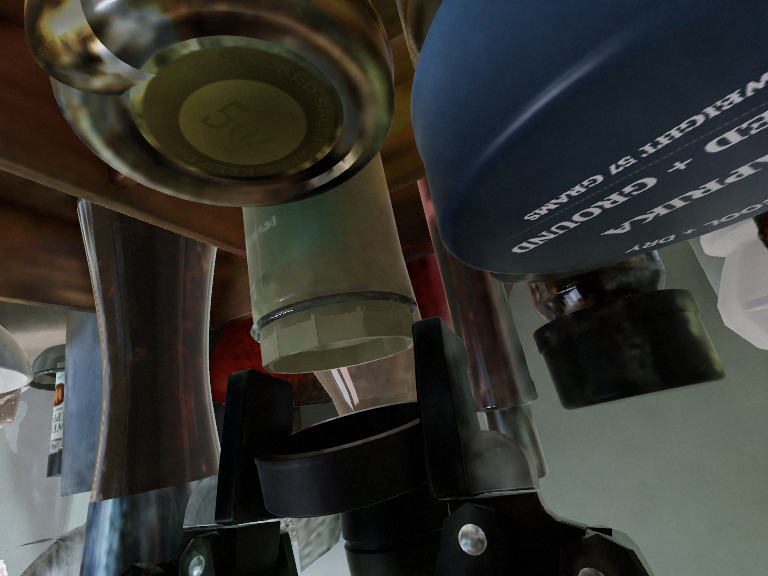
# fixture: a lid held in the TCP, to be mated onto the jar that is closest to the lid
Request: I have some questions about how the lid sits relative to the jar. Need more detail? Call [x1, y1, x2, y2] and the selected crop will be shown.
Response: [230, 266, 540, 576]
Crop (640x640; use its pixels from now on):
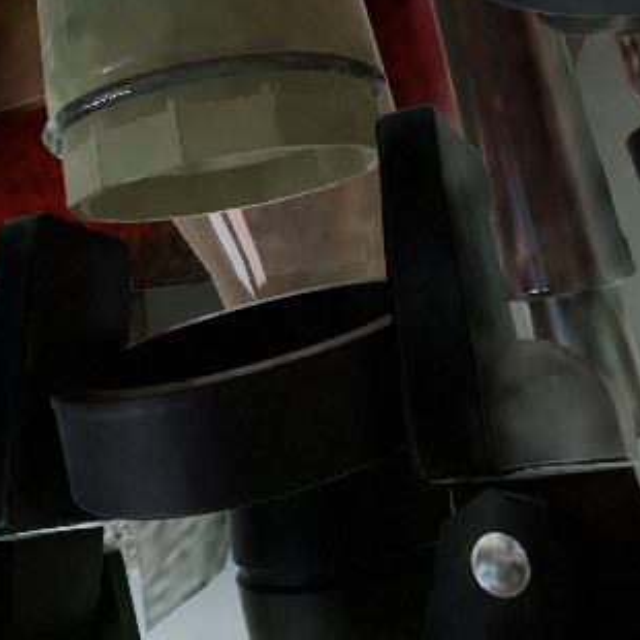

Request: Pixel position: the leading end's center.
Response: (254, 328)

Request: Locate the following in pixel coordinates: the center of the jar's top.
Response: (231, 187)

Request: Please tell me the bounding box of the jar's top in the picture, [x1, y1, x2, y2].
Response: [69, 144, 383, 222]

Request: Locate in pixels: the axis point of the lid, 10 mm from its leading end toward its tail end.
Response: (272, 409)

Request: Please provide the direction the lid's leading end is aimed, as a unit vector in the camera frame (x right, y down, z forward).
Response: [-0.24, -0.96, 0.13]

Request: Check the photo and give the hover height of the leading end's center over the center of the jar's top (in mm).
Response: 19

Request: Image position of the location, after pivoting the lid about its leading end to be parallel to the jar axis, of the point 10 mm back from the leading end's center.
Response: (267, 413)

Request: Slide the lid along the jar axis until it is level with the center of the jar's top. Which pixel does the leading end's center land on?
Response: (230, 179)

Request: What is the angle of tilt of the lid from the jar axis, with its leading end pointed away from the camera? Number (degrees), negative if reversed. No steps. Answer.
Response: -9.8

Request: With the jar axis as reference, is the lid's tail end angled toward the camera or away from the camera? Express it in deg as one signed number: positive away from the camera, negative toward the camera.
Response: 9.8

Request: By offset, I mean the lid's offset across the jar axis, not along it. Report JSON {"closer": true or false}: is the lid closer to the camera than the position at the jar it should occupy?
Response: {"closer": true}

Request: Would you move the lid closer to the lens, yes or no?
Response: No

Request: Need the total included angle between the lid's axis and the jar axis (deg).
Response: 10.6
